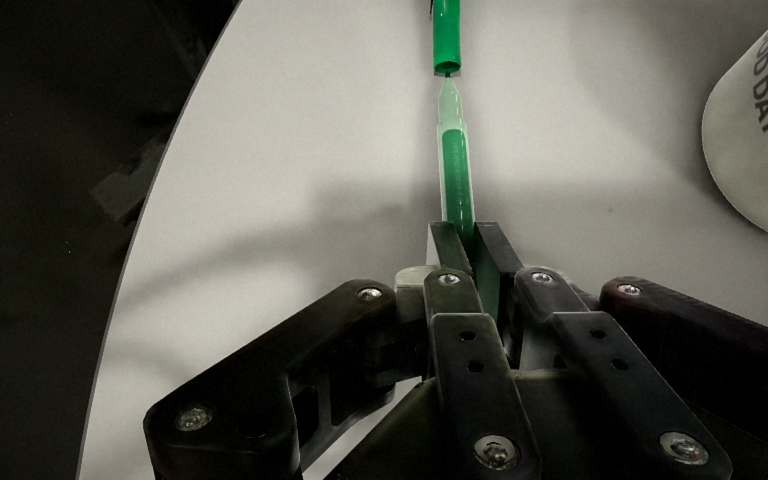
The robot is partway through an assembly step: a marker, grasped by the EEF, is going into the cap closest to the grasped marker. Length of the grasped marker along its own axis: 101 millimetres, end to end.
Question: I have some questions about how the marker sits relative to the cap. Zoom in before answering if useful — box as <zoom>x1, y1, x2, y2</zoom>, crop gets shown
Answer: <zoom>390, 30, 510, 150</zoom>
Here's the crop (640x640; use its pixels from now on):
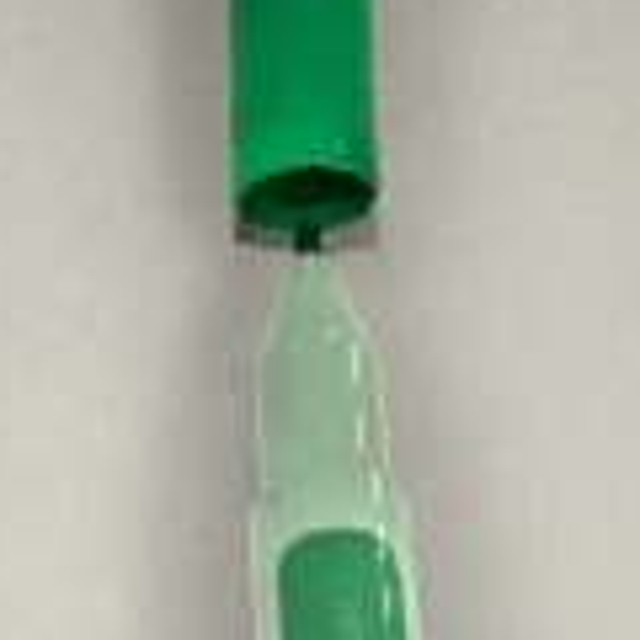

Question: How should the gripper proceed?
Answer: Swing the marker's back end 14° away from the camera, pivoting on its leading end. Then slide it straight in.
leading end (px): (305, 209)
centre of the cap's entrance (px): (305, 199)
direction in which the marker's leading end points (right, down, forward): [-0.01, -0.91, 0.41]
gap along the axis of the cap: 0 mm
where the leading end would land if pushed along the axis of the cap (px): (304, 205)
